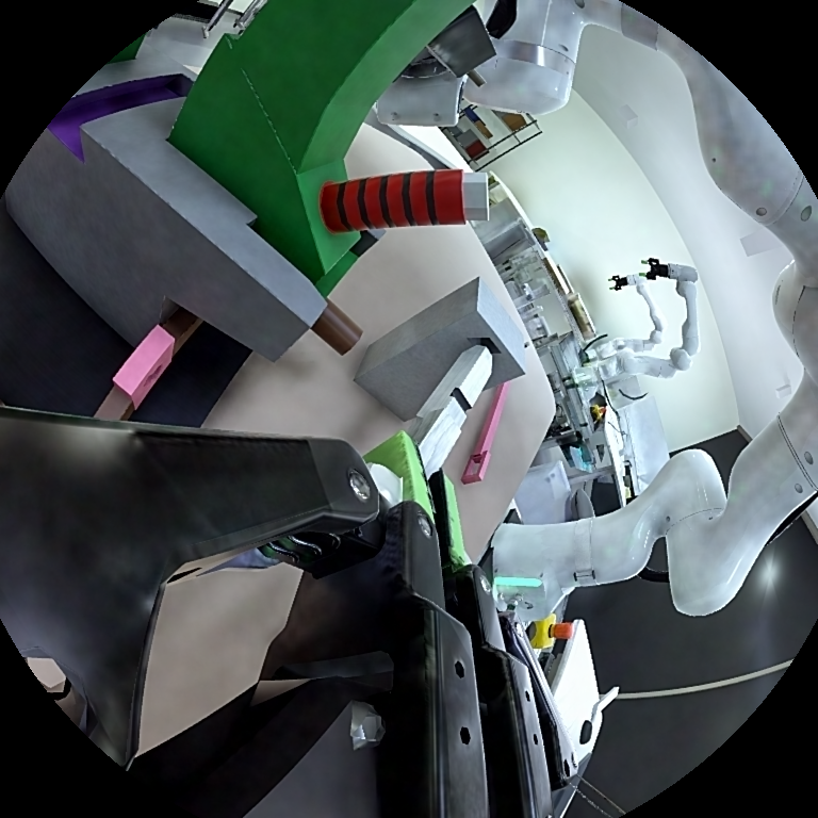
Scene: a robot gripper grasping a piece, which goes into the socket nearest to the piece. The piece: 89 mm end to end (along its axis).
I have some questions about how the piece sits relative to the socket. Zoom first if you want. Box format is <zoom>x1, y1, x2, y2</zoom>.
<zoom>410, 300, 540, 430</zoom>
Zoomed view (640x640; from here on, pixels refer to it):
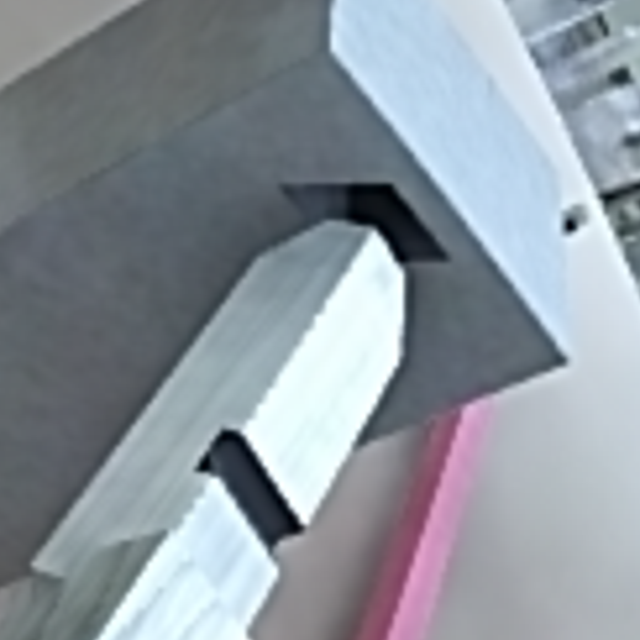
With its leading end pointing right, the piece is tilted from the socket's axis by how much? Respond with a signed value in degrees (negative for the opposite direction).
16
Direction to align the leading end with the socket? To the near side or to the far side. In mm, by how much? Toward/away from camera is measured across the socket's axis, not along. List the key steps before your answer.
Leading end at [367, 247], socket at [366, 223]
Gap along the axis ≈ 3.4 mm
Pushed straight in, it lands at [368, 227]
Its miss has a component of 3.6 px to the far side
Scale that way ≈ 7.4 px/mm
Offset = 3.6 / 7.4 = 0.5 mm
Final answer: Near side, 0.5 mm
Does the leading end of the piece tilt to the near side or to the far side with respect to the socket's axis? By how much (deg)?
Far side, 8°
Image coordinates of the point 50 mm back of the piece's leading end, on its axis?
[166, 558]
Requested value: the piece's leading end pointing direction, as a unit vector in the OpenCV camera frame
[0.49, -0.63, 0.61]
